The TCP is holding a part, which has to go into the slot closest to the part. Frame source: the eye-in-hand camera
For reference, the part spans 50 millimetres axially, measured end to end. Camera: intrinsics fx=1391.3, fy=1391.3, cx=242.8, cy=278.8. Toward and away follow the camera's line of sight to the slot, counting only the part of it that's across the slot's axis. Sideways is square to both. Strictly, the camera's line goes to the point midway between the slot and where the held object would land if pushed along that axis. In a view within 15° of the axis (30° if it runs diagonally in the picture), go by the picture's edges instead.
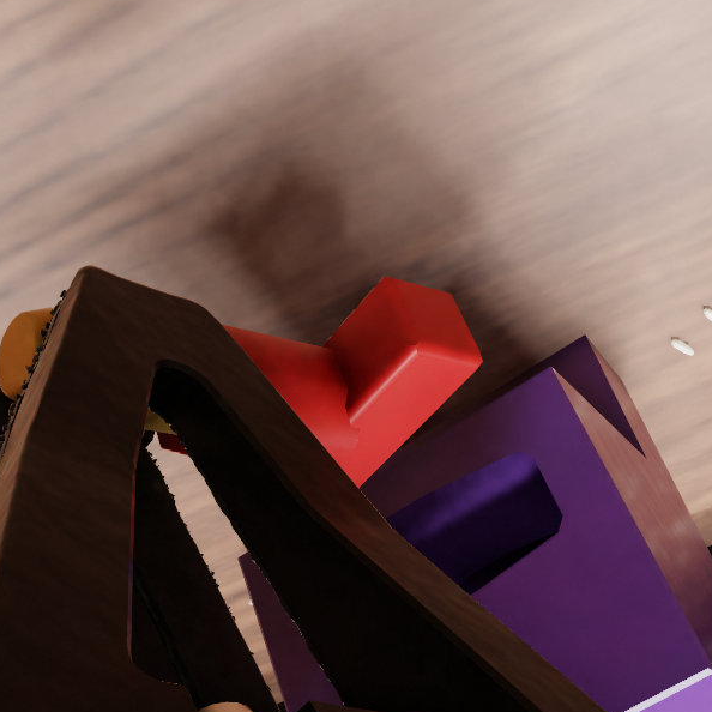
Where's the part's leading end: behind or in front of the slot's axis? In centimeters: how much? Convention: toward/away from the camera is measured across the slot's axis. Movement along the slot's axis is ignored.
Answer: 0.2 cm in front

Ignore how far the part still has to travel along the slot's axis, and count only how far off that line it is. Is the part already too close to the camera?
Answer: Yes

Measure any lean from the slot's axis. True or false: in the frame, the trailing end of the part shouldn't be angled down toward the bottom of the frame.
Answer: True

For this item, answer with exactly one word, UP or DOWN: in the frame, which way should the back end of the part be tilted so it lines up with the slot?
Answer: UP

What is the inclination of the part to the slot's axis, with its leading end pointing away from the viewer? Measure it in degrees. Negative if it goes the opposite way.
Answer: -12

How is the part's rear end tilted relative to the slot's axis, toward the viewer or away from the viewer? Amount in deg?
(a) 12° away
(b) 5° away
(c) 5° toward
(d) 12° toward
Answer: a

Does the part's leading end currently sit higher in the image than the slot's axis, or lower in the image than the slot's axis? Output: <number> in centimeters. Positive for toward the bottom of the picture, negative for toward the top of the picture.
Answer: -1.1

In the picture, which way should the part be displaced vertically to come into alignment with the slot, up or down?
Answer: Down
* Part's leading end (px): [379, 422]
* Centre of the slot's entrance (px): [426, 555]
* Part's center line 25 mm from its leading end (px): [215, 391]
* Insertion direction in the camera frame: [0.54, 0.41, 0.73]
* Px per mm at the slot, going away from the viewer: 6.3
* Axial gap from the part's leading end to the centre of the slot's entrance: 3.0 cm
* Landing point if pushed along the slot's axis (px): [478, 494]
